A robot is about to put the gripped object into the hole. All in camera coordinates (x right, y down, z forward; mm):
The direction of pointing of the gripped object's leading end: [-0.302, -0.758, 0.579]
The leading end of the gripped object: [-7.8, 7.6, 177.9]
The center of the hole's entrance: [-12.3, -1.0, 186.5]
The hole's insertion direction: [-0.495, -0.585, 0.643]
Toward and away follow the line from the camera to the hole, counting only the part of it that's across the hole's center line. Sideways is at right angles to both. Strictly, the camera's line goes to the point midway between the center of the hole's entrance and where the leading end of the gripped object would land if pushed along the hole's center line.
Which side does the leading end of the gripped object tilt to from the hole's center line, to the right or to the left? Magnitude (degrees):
Right, 15 degrees
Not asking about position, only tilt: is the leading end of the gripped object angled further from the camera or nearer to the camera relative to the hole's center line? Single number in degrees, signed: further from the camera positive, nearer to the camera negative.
-4
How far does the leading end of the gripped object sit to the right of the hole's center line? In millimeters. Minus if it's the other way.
-2.1
